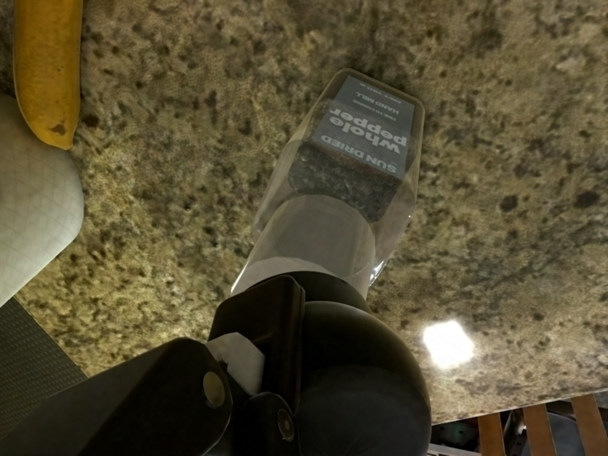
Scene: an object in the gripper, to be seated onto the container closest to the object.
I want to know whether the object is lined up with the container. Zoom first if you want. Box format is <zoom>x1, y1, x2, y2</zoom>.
<zoom>170, 166, 460, 456</zoom>
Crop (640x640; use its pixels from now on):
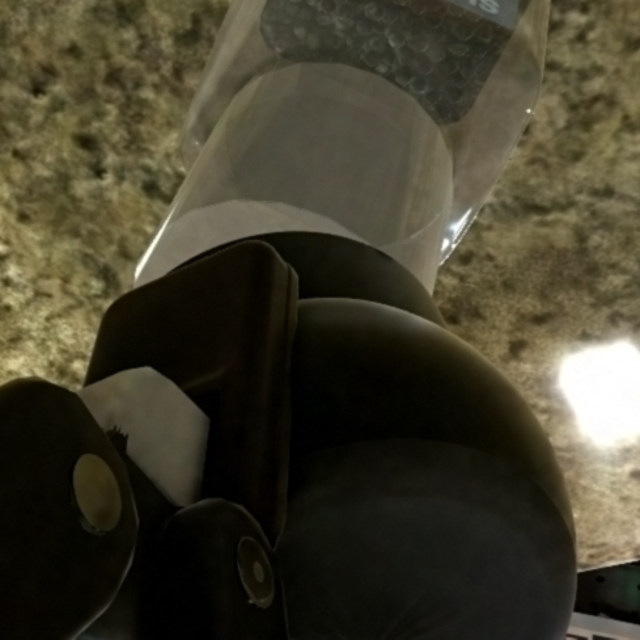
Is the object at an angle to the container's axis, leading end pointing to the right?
No
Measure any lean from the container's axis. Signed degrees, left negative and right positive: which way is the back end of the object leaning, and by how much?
+22°
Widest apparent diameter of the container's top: 300 px
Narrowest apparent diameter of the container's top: 225 px
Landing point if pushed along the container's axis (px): (299, 324)
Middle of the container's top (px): (272, 324)
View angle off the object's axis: 38°
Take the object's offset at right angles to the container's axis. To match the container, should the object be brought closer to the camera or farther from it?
Farther
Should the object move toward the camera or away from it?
away
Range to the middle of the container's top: 16.5 cm
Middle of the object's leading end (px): (275, 392)
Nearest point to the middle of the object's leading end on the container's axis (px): (247, 392)
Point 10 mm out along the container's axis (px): (254, 372)
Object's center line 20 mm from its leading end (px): (310, 495)
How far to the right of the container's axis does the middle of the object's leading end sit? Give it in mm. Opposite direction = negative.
3.5
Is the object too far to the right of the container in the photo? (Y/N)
Y
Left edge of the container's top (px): (133, 272)
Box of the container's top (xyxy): [131, 198, 419, 434]
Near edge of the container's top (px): (313, 210)
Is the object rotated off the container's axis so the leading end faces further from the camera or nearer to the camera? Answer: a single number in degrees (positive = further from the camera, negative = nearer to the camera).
15
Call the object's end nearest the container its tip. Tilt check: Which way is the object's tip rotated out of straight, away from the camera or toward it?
The tip is rotated 15° away from the camera.
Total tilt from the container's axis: 26°
